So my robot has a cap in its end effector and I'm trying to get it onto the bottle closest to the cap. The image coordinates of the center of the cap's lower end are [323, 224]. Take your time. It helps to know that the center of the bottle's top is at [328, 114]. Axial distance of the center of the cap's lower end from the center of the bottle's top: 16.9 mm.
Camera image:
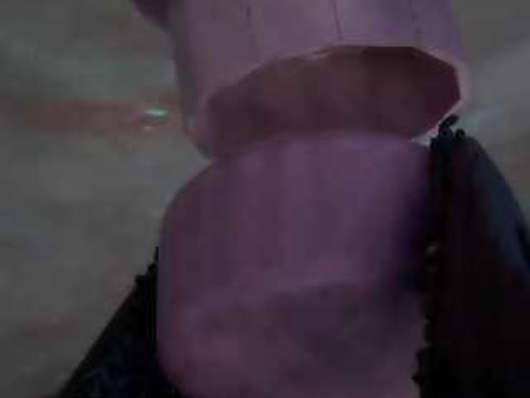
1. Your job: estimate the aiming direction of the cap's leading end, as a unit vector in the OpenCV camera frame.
[-0.07, -0.84, 0.54]
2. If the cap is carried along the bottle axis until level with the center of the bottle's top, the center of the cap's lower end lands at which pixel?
[306, 132]
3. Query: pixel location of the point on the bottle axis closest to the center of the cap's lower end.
[346, 209]
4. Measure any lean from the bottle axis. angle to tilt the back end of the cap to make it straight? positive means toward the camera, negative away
-14°
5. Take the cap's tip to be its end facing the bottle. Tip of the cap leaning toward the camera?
No
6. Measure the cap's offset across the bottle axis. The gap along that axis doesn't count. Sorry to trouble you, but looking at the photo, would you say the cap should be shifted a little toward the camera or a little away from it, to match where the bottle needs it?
toward
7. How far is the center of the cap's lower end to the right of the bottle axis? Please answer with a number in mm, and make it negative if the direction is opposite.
-4
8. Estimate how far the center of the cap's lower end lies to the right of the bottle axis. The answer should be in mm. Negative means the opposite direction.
-4
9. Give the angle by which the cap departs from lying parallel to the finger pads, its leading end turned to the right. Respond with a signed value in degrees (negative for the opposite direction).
0
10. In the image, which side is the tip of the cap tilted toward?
Right
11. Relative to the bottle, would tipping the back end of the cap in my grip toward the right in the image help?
Yes
